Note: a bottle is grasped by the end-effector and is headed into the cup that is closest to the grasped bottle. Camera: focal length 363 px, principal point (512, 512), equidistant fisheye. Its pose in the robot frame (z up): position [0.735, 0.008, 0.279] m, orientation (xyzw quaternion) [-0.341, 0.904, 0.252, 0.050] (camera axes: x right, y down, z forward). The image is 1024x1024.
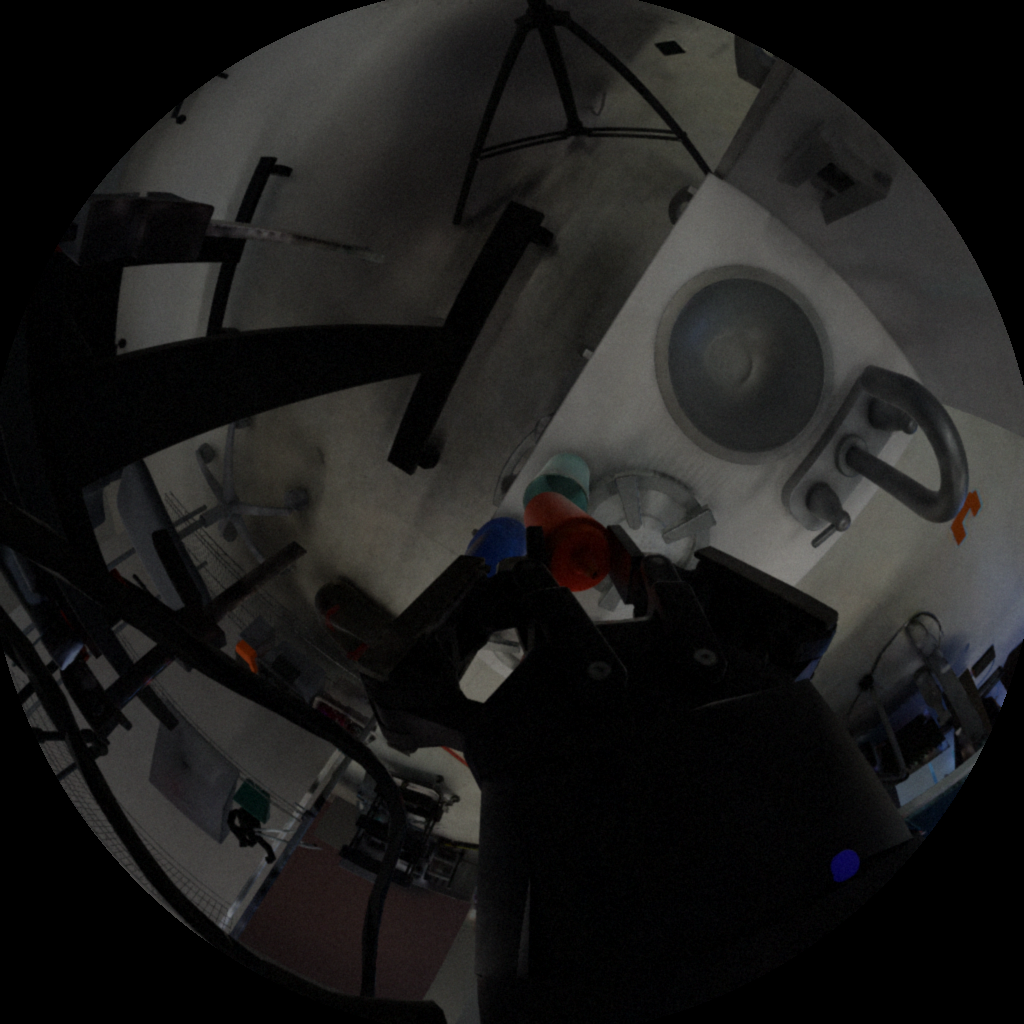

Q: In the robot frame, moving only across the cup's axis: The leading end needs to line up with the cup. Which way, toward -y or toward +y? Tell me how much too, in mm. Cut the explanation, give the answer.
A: -y, 2.2 mm
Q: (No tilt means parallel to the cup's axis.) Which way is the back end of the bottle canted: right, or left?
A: It's canted right.
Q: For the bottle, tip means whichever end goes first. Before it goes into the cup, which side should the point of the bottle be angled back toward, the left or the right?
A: It should be angled back toward the right.
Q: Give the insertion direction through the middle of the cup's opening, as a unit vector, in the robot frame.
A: [0.00, 0.00, -1.00]
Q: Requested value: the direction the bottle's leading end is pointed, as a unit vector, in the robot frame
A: [0.09, 0.39, -0.92]
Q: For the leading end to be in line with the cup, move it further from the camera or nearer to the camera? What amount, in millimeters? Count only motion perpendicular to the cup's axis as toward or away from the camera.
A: nearer, 2.0 mm
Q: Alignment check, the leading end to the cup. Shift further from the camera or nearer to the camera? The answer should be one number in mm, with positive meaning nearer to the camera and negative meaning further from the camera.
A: 2.0
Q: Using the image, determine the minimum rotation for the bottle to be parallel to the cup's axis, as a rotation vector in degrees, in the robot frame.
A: [-23, 5, 0]
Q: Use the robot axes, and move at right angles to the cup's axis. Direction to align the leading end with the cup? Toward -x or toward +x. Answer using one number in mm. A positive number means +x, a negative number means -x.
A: -0.3
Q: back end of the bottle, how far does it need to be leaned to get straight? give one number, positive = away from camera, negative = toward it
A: +20°
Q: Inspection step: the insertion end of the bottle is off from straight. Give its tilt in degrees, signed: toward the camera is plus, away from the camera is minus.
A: -20°
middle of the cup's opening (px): (555, 504)
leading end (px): (549, 516)
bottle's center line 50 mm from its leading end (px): (563, 536)
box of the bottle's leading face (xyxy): [523, 491, 573, 541]
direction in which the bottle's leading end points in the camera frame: [-0.06, -0.19, 0.98]
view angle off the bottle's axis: 15°
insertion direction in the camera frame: [0.26, -0.42, 0.87]
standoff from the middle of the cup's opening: 16.3 mm
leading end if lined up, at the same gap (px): (551, 514)
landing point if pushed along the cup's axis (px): (553, 506)
